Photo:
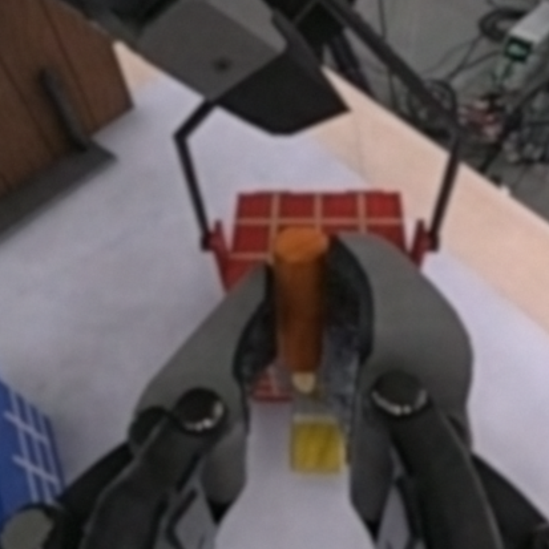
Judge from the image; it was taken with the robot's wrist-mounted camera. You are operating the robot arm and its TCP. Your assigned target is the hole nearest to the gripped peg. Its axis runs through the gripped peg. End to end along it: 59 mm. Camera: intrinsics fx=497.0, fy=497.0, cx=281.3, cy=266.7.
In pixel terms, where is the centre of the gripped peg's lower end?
(303, 386)
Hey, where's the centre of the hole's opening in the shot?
(317, 390)
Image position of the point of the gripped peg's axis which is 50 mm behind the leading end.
(300, 269)
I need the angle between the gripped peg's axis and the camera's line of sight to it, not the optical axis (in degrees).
34°
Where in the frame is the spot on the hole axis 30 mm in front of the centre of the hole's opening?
(317, 352)
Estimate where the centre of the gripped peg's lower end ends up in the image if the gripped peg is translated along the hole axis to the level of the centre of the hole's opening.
(304, 408)
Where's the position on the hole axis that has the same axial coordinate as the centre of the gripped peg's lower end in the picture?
(317, 367)
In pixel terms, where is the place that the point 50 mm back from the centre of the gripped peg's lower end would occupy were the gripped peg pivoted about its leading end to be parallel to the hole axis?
(299, 302)
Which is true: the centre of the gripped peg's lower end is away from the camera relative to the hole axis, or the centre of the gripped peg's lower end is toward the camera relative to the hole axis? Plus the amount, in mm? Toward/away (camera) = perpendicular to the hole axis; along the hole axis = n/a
Toward, 6 mm
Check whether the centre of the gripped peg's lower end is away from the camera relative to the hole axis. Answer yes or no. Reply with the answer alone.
No
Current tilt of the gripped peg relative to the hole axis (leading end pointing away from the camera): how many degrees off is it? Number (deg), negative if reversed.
-11
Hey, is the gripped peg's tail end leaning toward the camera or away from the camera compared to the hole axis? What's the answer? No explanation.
Away
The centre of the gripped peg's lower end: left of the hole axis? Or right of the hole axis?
Left
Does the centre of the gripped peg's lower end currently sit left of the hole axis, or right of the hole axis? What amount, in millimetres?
Left, 4 mm
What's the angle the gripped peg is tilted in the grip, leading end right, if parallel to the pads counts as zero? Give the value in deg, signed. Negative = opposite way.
0
